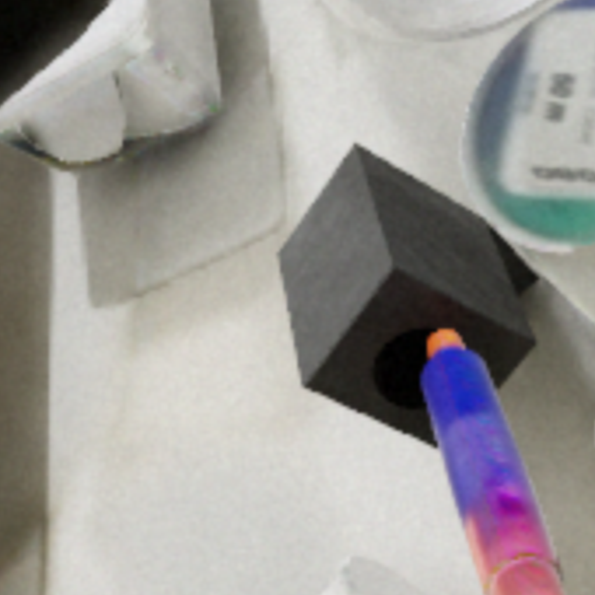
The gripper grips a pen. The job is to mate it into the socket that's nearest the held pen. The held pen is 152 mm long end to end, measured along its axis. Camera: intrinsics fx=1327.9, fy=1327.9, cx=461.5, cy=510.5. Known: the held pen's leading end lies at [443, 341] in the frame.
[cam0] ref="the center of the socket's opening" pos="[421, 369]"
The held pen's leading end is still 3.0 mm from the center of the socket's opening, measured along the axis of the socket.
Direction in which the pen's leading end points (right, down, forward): [-0.16, -0.55, 0.82]
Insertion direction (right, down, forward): [-0.20, -0.66, 0.73]
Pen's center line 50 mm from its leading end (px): [505, 521]

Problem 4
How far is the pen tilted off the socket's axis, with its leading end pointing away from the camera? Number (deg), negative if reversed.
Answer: 8

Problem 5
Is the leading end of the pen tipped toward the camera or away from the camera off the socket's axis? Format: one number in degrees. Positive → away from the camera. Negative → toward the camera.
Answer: 8
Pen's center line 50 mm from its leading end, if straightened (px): [516, 561]
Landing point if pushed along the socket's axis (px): [439, 330]
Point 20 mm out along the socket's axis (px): [444, 446]

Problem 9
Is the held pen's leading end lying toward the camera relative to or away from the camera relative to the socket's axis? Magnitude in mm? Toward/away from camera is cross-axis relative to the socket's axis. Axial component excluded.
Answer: Toward, 6 mm

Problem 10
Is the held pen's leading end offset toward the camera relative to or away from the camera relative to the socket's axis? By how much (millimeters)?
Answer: Toward, 6 mm
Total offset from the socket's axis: 8 mm
